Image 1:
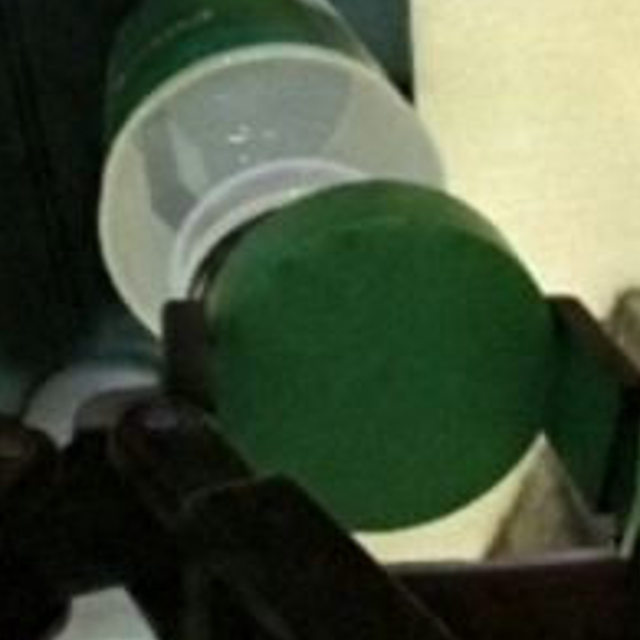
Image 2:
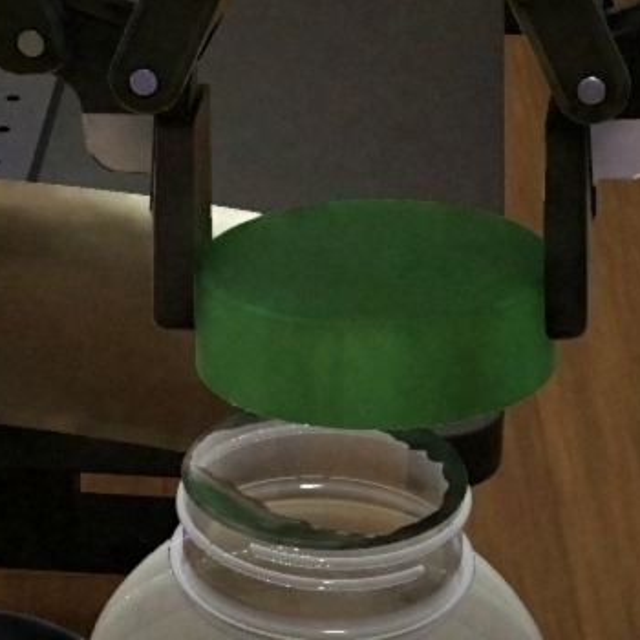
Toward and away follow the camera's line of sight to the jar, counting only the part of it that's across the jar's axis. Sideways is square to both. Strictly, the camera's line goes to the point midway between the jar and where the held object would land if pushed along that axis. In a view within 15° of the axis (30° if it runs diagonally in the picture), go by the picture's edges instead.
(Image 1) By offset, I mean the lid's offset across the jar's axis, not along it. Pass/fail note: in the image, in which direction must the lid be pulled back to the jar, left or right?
Left
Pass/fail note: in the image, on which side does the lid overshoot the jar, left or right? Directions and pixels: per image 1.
Right
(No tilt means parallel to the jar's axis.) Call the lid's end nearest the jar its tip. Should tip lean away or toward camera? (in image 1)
toward
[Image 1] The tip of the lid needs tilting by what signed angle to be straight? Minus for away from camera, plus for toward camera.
+7°
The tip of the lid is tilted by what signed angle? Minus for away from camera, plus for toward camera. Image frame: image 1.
-7°
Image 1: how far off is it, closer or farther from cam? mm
closer, 3.0 mm
